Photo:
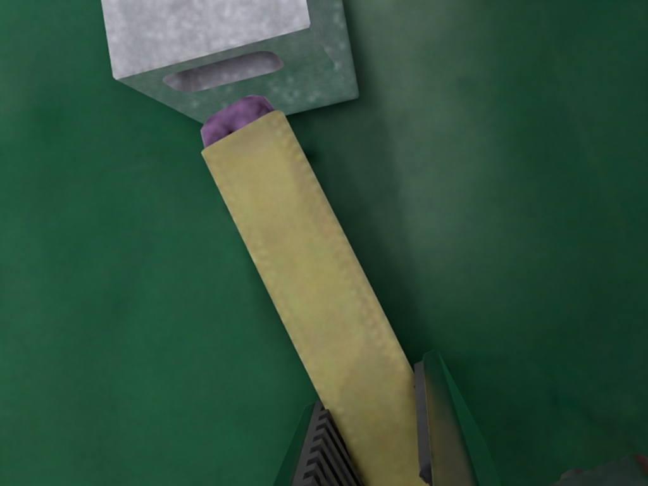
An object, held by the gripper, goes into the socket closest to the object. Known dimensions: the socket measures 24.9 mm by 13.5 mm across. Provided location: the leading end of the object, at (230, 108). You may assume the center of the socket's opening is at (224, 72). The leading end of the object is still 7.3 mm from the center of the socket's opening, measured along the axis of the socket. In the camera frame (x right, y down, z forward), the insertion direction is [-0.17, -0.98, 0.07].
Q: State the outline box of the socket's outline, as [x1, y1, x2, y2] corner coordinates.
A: [162, 50, 283, 92]

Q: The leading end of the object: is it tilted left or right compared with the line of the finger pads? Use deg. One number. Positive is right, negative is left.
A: -0.7

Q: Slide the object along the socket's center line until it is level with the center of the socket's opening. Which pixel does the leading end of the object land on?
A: (225, 75)

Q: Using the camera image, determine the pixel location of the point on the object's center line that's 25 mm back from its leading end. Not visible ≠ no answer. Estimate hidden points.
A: (281, 212)

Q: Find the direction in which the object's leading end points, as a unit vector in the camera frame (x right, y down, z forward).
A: [-0.44, -0.89, 0.06]

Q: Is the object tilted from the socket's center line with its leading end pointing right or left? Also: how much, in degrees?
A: Left, 16.3°

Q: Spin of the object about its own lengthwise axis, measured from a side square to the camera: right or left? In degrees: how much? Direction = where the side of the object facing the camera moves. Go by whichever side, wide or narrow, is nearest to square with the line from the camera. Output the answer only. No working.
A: Left, 11.5°

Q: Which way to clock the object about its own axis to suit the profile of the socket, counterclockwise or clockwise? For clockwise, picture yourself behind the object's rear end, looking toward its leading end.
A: Counterclockwise

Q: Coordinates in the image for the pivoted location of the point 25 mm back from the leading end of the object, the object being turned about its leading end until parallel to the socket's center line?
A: (249, 223)

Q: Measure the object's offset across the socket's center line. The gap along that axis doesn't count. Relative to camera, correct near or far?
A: Near

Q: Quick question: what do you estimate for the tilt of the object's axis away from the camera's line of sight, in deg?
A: 72.2°
